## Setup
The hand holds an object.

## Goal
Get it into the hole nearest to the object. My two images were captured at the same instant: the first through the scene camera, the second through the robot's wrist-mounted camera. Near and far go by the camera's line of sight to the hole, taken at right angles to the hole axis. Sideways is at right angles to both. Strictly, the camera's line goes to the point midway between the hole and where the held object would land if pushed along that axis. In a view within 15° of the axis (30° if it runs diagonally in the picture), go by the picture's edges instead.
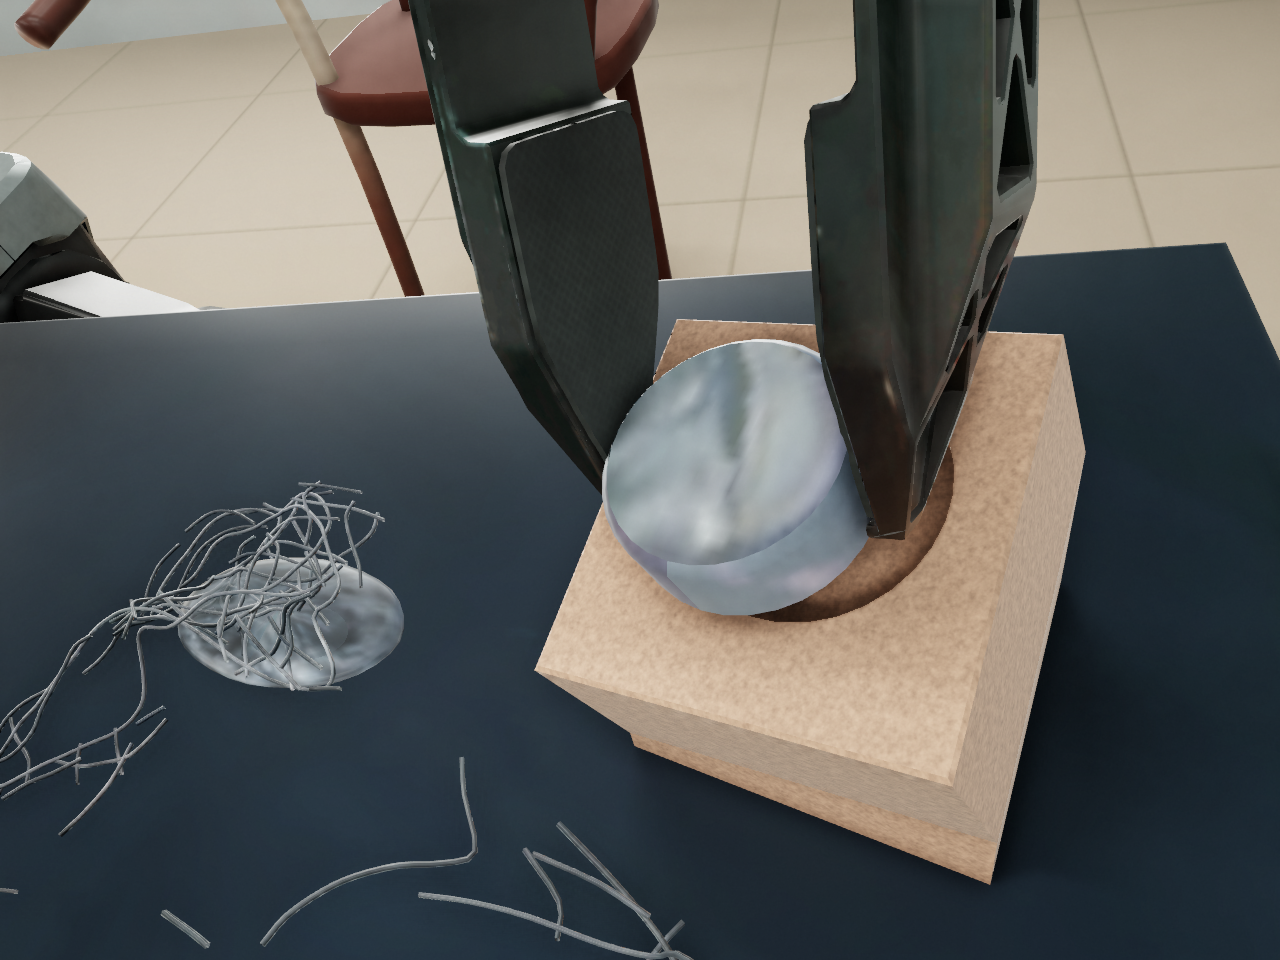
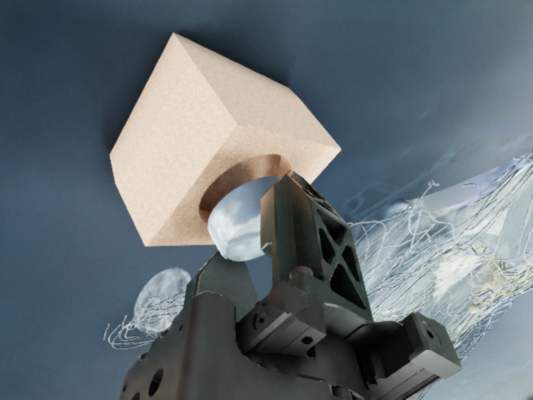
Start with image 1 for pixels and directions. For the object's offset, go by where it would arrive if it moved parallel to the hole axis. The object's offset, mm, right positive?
-6.4 mm

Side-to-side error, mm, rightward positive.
-6.4 mm
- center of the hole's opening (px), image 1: [807, 488]
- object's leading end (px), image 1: [757, 496]
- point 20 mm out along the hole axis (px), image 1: [759, 413]
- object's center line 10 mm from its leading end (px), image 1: [731, 460]
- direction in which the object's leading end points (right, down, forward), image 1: [0.43, 0.49, 0.76]
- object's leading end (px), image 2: [249, 207]
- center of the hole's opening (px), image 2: [246, 192]
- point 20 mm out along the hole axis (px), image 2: [272, 231]
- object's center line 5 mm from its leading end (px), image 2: [255, 217]
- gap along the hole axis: 3.3 mm
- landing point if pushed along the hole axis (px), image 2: [245, 201]
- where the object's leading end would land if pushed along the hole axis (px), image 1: [764, 506]

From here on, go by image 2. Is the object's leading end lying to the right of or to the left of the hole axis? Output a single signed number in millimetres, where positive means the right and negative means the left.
-2.4

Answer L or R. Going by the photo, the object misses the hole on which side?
L
